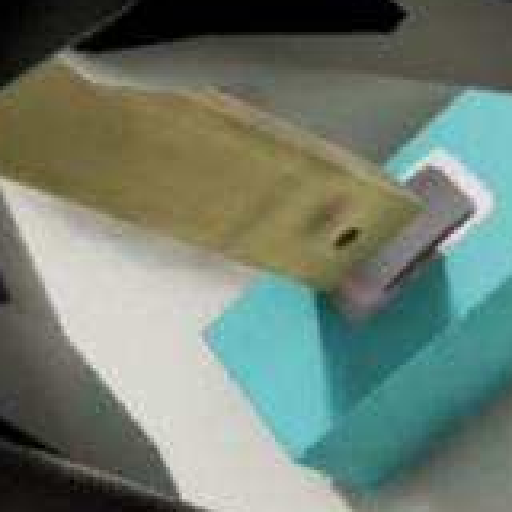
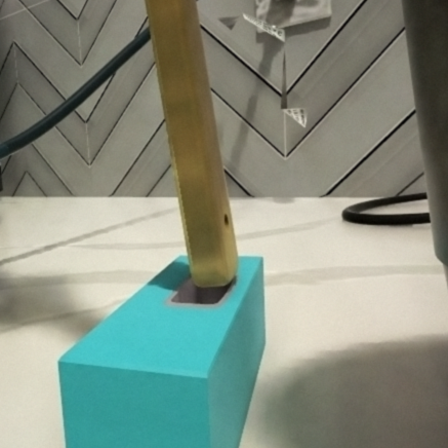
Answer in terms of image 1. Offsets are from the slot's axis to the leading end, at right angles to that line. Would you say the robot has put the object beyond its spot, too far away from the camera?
Yes
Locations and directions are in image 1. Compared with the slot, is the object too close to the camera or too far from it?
Too far
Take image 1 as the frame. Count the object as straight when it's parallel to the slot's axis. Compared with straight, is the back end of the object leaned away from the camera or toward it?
Toward the camera
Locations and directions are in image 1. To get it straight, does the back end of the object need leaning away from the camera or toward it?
Away from the camera
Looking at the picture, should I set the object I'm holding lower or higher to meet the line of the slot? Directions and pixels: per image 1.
higher
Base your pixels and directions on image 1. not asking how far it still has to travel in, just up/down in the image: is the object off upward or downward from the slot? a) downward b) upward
a
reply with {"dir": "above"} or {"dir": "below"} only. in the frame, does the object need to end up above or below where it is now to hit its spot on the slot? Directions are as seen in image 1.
{"dir": "above"}
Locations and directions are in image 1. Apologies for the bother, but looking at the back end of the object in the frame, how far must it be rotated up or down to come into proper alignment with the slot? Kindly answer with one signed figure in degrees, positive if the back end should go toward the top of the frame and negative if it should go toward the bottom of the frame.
+3°
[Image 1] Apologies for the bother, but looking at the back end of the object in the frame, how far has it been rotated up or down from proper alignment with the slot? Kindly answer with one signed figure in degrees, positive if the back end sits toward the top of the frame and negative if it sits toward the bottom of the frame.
-3°
